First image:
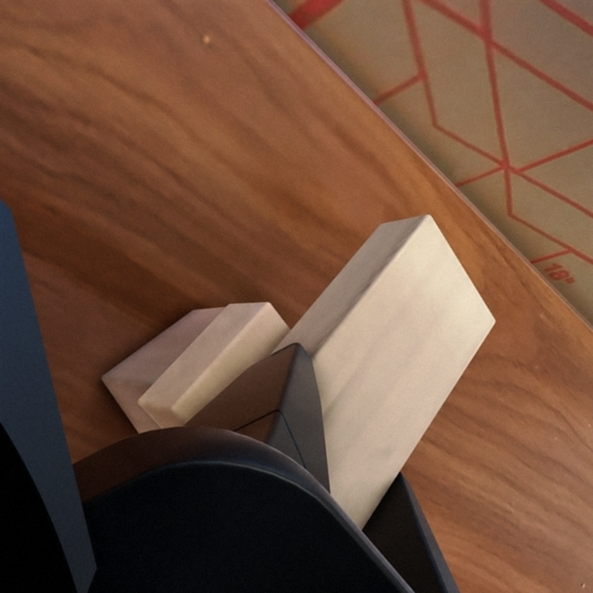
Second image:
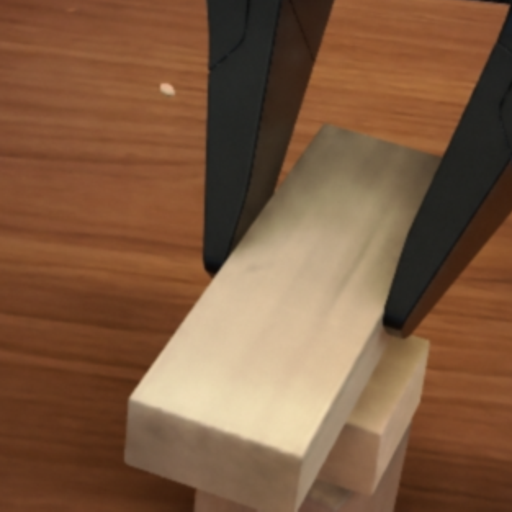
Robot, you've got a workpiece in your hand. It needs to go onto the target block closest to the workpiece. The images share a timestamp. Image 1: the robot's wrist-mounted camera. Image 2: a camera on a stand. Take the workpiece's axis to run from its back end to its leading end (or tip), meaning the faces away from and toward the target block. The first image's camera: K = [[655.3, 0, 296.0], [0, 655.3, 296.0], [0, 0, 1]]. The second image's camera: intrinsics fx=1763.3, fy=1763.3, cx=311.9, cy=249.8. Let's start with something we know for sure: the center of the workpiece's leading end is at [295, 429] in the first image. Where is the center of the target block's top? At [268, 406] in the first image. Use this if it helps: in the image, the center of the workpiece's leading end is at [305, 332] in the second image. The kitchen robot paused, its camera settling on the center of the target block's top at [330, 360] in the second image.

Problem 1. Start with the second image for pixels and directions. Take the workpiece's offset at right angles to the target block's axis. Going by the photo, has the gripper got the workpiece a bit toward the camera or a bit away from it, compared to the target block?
A bit away from the camera, 1.8 mm.

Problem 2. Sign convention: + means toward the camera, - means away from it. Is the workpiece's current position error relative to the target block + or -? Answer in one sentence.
The error is -.

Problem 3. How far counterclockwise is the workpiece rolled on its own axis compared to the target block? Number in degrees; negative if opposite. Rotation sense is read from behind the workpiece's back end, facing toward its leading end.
+1

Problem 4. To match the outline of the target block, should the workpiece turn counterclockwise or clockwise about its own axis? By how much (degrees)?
1° clockwise
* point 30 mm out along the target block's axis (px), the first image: [375, 425]
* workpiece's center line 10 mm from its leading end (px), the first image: [328, 436]
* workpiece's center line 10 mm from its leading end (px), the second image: [311, 288]
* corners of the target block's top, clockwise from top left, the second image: [284, 290], [434, 339], [381, 436], [222, 381]
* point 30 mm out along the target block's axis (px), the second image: [350, 223]
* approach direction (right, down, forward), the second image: [-0.11, 0.80, 0.59]
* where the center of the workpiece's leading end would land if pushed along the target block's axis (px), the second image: [302, 349]
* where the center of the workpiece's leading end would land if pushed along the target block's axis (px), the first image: [283, 427]

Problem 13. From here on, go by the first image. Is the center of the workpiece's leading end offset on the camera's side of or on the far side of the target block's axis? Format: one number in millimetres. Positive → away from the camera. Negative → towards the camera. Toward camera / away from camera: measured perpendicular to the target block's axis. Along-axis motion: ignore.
+4.4

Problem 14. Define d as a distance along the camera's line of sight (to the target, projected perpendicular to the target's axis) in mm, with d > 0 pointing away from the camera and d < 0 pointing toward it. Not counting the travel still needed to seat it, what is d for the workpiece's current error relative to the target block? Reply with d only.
4.4
